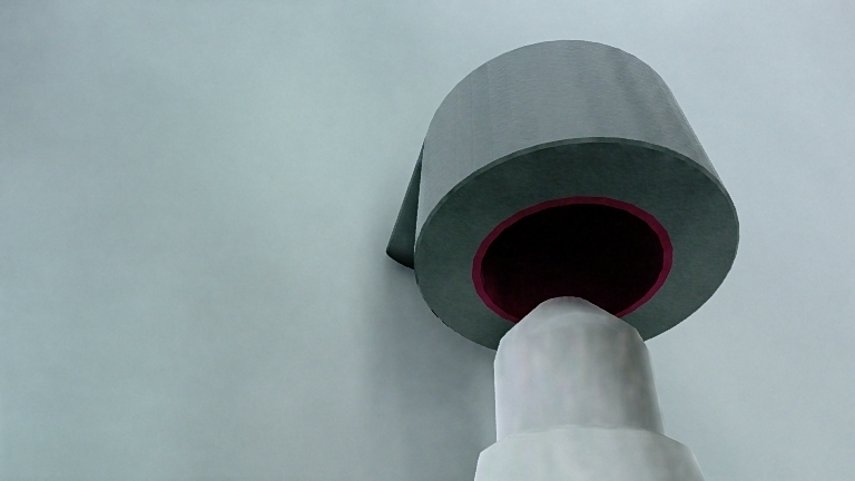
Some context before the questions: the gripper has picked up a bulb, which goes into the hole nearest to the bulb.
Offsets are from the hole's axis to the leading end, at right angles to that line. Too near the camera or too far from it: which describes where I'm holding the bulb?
Too near the camera.
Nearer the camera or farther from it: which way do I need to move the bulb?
Farther from it.
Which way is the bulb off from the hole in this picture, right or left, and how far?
Left, 2.3 mm
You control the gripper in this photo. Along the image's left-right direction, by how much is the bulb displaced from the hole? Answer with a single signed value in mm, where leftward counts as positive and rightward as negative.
+2.3 mm
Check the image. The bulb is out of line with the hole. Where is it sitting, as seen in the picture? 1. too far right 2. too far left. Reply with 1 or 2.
2
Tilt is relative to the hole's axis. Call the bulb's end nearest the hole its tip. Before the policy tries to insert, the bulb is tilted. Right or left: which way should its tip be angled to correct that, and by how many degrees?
Left, 2.8 degrees
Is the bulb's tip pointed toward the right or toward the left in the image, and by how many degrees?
Toward the right, 2.8°
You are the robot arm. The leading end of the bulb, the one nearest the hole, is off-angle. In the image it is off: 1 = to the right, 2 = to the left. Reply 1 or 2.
1
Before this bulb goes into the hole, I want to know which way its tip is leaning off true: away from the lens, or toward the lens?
Toward the lens
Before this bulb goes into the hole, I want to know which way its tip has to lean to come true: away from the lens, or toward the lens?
Away from the lens
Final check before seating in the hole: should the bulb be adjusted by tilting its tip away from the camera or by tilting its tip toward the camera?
It should be adjusted by tilting its tip 11.1° away from the camera.
